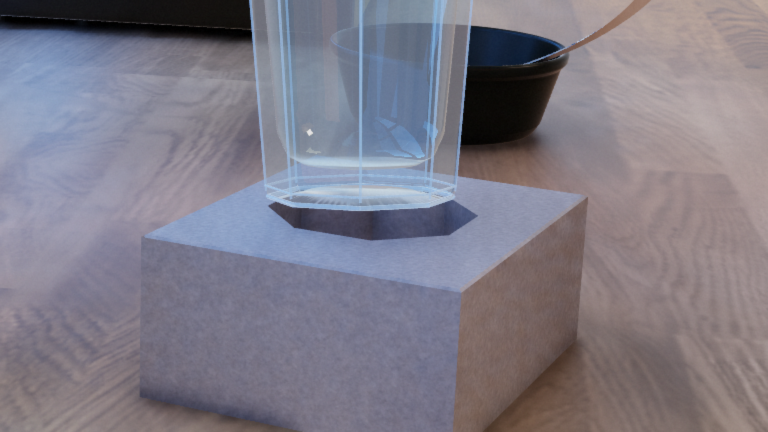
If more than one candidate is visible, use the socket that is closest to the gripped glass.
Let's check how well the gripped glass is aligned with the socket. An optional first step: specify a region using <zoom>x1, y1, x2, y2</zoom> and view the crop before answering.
<zoom>160, 0, 530, 370</zoom>
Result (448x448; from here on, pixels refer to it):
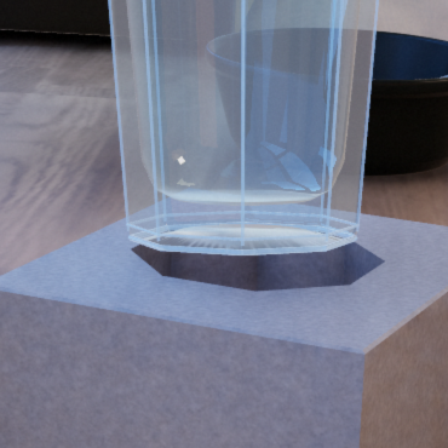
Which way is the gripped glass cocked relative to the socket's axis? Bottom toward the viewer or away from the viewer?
toward
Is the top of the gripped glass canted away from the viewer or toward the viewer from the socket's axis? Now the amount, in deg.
7.4° away
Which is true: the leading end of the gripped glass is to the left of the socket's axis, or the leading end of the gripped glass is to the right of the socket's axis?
left
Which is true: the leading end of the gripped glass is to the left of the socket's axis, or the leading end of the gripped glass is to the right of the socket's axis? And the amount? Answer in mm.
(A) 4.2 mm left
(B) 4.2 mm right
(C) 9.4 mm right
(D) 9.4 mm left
A
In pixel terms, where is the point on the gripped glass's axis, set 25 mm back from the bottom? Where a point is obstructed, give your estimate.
[243, 149]
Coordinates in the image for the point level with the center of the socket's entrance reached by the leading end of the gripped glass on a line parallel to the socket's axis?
[242, 256]
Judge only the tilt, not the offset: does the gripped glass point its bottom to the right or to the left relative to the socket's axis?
right
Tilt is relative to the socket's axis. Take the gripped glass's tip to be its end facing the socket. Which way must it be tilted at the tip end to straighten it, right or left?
left
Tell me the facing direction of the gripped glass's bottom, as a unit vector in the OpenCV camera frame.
[-0.01, 0.99, 0.14]
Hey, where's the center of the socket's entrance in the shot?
[257, 255]
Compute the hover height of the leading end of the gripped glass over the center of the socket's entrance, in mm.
4.1
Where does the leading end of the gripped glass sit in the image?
[242, 241]
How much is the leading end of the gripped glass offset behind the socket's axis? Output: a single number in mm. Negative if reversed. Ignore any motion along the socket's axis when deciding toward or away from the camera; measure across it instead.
-2.0
